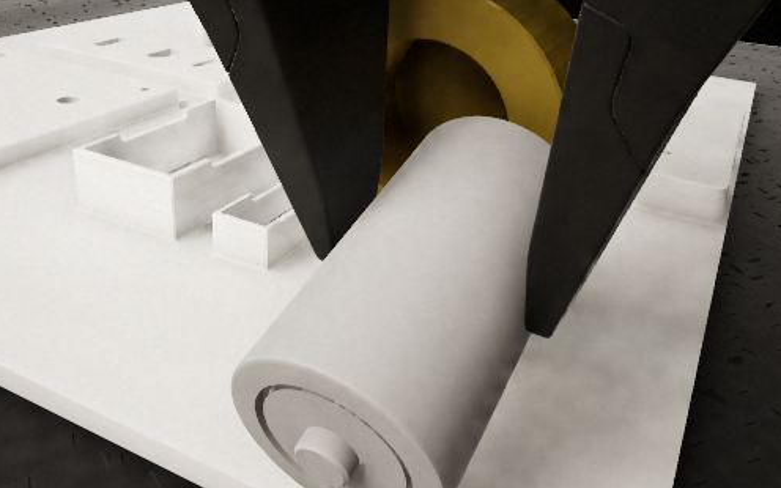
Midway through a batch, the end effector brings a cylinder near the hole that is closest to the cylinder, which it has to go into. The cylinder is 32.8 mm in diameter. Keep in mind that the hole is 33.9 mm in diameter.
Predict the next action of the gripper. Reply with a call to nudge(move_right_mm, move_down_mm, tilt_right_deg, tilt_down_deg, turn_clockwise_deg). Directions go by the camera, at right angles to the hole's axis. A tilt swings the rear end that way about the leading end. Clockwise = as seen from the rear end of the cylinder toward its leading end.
nudge(-16.6, -8.7, 2, -16, 0)

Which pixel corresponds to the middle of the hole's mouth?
(425, 127)

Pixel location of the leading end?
(497, 190)

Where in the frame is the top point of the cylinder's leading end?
(492, 113)

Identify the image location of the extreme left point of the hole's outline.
(348, 115)

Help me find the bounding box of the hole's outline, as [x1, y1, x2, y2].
[349, 38, 508, 209]

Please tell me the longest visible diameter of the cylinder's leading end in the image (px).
181 px

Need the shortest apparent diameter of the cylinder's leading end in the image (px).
131 px

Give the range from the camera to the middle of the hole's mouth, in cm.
14.4 cm

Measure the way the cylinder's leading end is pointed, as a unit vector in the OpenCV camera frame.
[0.47, -0.56, 0.68]

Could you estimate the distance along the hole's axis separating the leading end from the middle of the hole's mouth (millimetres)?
4.1 mm

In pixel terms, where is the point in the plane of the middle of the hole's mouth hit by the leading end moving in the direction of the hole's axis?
(505, 183)

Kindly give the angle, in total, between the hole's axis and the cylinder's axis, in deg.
16°
